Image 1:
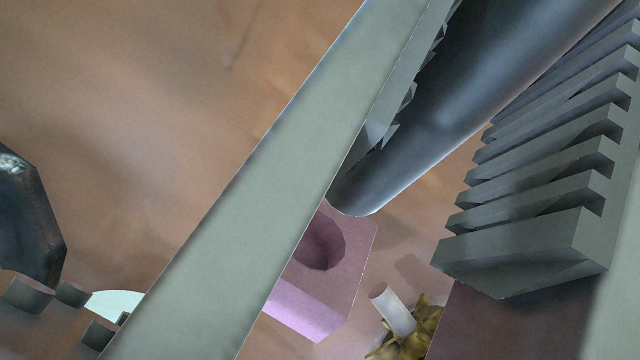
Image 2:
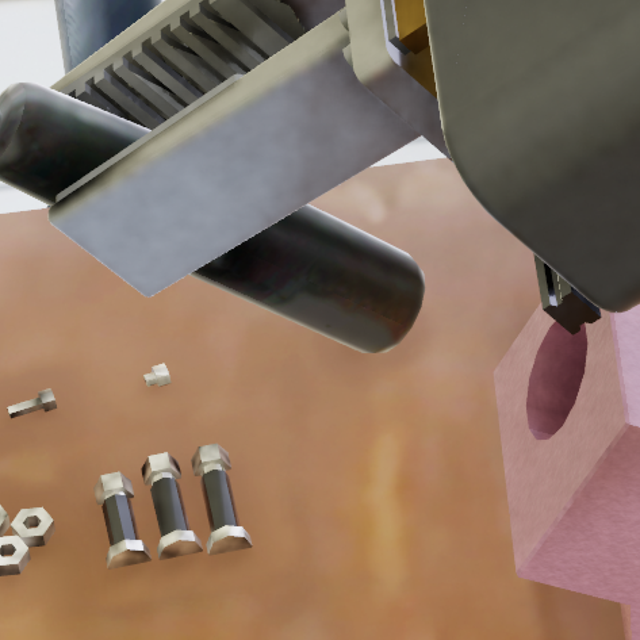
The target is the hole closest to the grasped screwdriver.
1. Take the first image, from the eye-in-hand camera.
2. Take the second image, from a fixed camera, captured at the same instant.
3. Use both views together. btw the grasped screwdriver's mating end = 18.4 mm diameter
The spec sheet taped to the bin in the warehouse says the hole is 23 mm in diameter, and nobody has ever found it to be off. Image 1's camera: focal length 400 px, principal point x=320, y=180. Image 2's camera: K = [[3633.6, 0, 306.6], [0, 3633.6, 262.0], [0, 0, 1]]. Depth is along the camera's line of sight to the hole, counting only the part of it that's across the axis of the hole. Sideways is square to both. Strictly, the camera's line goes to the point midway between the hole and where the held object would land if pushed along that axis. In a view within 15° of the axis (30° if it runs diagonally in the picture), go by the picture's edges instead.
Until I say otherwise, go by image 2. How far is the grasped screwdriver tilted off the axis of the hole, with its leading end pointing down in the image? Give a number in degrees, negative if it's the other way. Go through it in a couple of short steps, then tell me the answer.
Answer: Leading end at x=401, y=310
50 mm back along its center line: x=149, y=198
If it were straight, that would be at x=121, y=233
The difference has a component of 40.6 px up in the image
At about 6.24 px/mm, that's 40.6 / 6.24 = 6.5 mm
Its rear end leans asin(6.5 / 50) = 7° that way, so its leading end points down in the image
So: 7

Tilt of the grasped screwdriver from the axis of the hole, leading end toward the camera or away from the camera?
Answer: Away

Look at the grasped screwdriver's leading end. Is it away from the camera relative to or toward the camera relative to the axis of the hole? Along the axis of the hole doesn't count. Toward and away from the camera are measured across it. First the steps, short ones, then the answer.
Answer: Image 2: leading end at x=401, y=310, hole at x=556, y=375
Image 1: leading end at x=347, y=189, hole at x=314, y=237
Let g be the gap along the axis, d the offset away from image 2's camera, and s the offset downward in image 2
s ≈ -3.7 mm
In image 2 it looks 27.4 mm out along the axis: 0.92 g + 0.39 d = 27.4
In image 1 it looks -1.8 mm across the axis (right is positive): 0.58 d - 0.81 s = -1.8
Solving: g = 33.3 mm, d = -8.3 mm
So: Toward
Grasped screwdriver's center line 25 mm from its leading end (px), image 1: x=396, y=133
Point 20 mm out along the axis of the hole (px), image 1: x=343, y=204
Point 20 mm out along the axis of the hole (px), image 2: x=450, y=346
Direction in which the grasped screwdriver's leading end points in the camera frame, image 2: [0.82, 0.36, 0.45]
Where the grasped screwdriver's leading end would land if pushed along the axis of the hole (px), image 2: x=580, y=359
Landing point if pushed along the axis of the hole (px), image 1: x=296, y=250

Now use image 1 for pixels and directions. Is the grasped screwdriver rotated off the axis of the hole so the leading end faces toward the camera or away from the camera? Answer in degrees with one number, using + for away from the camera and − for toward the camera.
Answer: 11

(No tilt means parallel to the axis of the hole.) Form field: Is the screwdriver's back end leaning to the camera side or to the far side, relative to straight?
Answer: The back end leans 11° to the camera side.
